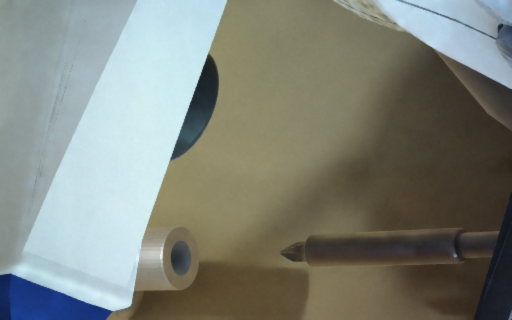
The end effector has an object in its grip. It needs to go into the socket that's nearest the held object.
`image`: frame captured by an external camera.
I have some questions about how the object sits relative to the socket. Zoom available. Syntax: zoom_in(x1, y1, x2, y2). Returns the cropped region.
zoom_in(110, 40, 390, 320)
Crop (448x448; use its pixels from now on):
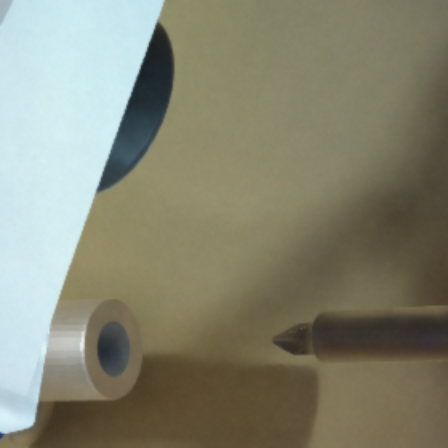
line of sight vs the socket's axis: 54°
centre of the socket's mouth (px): (113, 349)
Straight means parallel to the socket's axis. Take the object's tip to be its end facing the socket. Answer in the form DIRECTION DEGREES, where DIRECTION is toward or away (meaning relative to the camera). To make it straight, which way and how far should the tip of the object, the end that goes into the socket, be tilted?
toward 4
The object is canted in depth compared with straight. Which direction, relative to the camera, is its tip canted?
Away from the camera
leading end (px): (273, 339)
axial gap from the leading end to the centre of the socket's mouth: 29.8 mm
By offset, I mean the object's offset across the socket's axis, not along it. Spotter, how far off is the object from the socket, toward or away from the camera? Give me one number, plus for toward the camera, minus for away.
-7.6 mm
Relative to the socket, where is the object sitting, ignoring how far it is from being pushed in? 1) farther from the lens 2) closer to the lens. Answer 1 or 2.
1
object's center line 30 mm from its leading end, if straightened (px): (421, 335)
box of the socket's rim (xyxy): [97, 321, 129, 376]
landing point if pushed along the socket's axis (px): (137, 343)
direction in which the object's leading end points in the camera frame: [-0.80, 0.07, 0.60]
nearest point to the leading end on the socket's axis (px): (250, 345)
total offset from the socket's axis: 7.6 mm
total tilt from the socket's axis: 4°
